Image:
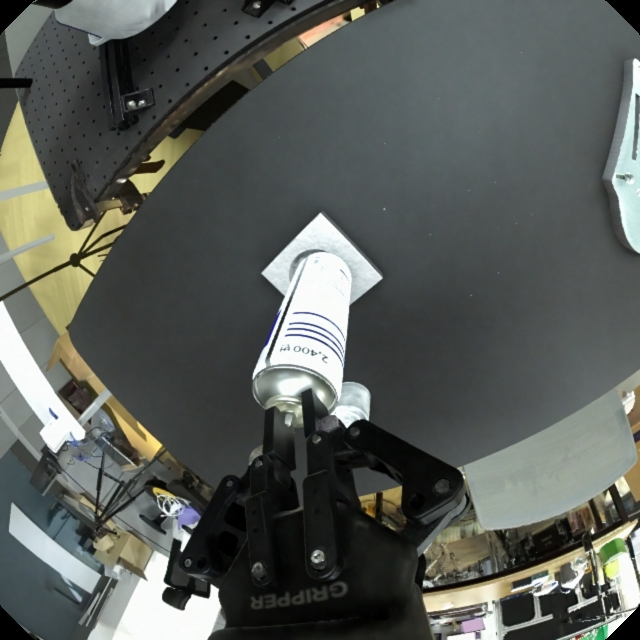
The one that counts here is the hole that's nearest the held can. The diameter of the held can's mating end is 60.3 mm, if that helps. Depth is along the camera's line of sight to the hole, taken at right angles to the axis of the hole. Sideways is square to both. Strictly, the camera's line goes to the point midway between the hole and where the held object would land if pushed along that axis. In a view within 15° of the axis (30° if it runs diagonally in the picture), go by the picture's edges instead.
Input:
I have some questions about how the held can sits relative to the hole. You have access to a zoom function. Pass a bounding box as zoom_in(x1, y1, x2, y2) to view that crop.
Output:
zoom_in(200, 200, 450, 450)
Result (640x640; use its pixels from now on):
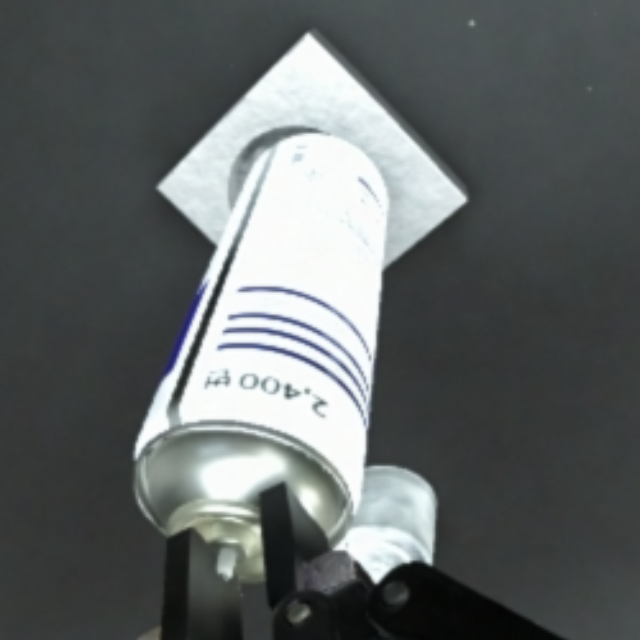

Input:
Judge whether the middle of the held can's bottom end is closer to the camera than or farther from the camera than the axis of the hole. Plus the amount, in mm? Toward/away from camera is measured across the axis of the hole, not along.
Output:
9 mm closer

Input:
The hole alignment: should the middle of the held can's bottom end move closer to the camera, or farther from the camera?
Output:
Farther

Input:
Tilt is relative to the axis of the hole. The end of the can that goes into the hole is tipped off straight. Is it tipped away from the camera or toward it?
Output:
toward

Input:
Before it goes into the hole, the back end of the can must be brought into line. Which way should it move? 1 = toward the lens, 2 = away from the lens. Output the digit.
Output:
1

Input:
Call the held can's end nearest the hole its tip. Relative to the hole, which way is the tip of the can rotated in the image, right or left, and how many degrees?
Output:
Left, 6 degrees

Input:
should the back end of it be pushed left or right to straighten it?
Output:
left

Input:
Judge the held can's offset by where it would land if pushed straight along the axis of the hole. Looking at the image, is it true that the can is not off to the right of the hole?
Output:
No

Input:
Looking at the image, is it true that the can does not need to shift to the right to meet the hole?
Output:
Yes

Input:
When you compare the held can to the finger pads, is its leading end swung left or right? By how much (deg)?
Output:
18° right
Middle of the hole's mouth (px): [297, 195]
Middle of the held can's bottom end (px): [317, 195]
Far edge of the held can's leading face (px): [289, 245]
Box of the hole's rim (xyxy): [227, 125, 369, 261]
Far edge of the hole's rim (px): [268, 253]
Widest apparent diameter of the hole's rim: 144 px
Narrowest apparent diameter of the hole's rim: 133 px
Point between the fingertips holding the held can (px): [245, 533]
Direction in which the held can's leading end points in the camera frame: [0.13, -0.59, 0.80]
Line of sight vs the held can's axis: 29°

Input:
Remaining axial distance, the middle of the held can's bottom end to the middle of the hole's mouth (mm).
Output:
Hard to tell at this size: about 0 to 31 mm. A closer look would help.
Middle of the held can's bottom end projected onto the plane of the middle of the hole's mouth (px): [321, 186]
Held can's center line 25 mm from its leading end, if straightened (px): [307, 215]
